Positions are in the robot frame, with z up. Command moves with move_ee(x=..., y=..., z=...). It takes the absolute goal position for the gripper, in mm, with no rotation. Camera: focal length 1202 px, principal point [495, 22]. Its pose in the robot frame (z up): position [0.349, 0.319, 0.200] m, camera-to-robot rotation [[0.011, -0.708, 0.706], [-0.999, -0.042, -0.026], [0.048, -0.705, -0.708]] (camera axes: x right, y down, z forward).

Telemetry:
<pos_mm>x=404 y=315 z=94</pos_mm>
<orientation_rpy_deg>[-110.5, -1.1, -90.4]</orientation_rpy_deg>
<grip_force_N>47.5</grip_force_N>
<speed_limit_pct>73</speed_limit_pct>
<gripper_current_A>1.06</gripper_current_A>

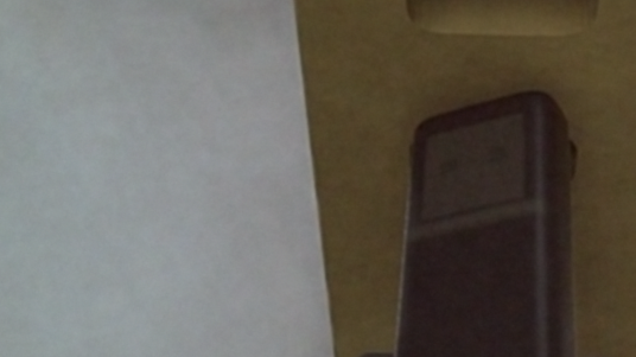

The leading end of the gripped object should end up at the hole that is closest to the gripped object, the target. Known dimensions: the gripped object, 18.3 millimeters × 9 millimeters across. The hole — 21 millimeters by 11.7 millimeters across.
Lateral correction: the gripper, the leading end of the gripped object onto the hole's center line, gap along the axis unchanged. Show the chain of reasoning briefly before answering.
Now at x=404 y=315 z=94
Move by x=0 y=-1 z=-9
x: 404 + 0 = 404
y: 315 - 1 = 314
z: 94 - 9 = 85
So: move_ee(x=404, y=314, z=85)
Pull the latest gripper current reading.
1.06 A
